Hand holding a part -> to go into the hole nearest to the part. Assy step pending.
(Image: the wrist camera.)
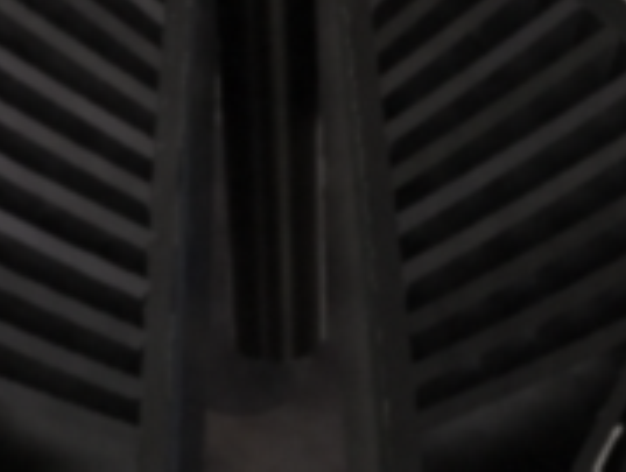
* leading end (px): [278, 340]
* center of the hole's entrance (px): [239, 355]
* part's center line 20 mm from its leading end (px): [271, 150]
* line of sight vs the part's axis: 55°
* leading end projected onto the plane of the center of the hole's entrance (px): [276, 358]
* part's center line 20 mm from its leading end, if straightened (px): [289, 218]
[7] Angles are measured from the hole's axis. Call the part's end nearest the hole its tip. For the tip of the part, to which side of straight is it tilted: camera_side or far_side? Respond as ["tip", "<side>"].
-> ["tip", "camera_side"]
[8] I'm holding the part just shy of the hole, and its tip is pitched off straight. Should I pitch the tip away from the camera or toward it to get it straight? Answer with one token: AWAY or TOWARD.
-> AWAY
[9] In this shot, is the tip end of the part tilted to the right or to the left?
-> It's tilted to the right.
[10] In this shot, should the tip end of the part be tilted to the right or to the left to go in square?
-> It should be tilted to the left.
